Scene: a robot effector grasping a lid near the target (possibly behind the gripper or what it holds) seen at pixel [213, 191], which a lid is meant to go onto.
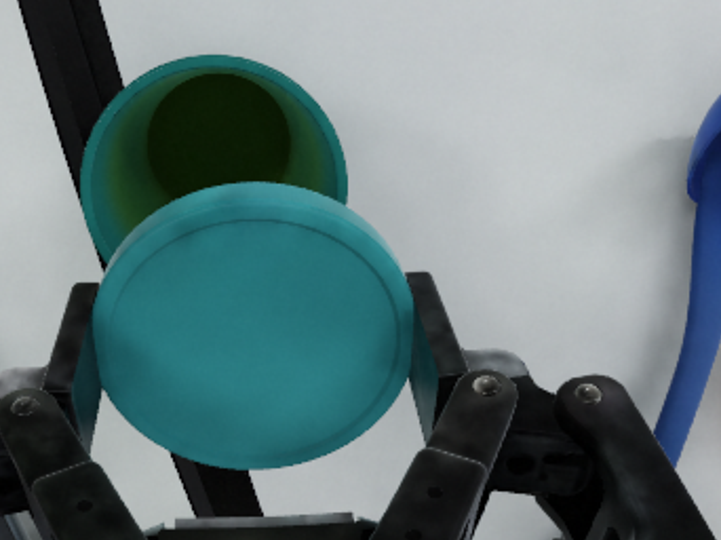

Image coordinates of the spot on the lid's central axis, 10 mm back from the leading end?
(254, 351)
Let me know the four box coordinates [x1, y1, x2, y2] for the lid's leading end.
[96, 181, 409, 445]
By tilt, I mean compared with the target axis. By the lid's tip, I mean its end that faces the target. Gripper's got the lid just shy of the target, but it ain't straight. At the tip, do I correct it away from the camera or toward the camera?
Away
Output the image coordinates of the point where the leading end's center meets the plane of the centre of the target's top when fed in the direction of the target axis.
(251, 297)
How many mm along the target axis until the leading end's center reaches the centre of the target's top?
Can't tell exactly when looking along the axis: about 8 to 28 mm. A look from the side would help.
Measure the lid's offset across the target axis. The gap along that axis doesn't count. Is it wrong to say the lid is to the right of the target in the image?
No
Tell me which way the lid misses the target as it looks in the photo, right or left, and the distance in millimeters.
Right, 9.7 millimeters
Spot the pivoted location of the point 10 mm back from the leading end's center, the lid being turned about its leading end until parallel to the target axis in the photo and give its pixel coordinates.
(254, 344)
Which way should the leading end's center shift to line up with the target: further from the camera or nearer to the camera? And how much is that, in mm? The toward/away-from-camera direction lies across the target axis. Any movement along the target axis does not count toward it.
nearer, 27.5 mm
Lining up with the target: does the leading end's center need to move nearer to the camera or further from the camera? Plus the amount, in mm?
nearer, 27.5 mm
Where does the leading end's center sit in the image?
(253, 327)
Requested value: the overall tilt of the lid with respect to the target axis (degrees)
10 degrees
